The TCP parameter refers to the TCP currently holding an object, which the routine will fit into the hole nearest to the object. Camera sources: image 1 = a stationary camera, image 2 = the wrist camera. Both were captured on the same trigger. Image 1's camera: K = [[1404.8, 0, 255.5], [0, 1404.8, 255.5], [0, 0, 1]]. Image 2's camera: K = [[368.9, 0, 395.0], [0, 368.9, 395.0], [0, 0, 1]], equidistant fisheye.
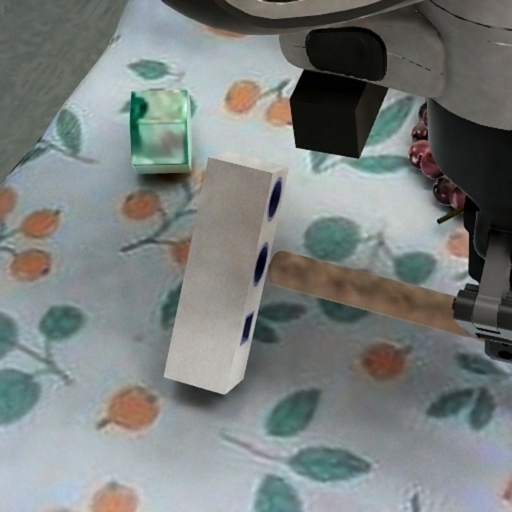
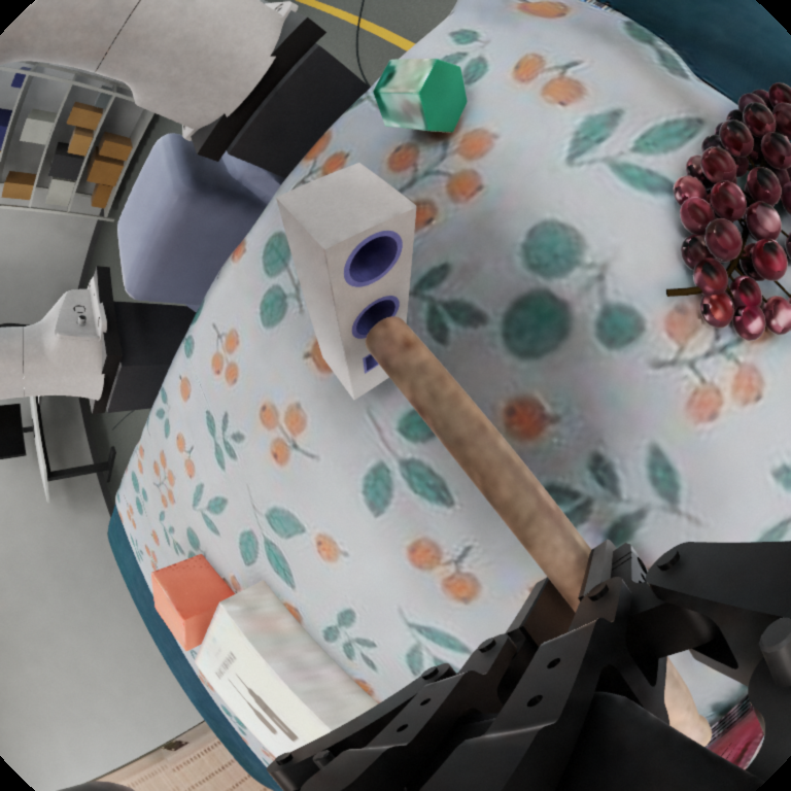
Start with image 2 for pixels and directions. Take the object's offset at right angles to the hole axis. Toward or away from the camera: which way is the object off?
Toward the camera

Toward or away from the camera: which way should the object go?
Away from the camera

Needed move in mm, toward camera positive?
-2 mm

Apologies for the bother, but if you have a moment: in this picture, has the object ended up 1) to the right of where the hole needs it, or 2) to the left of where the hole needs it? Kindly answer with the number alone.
2

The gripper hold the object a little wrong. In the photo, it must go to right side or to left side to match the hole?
Right side

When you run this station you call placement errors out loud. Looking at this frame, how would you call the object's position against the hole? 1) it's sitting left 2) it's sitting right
1
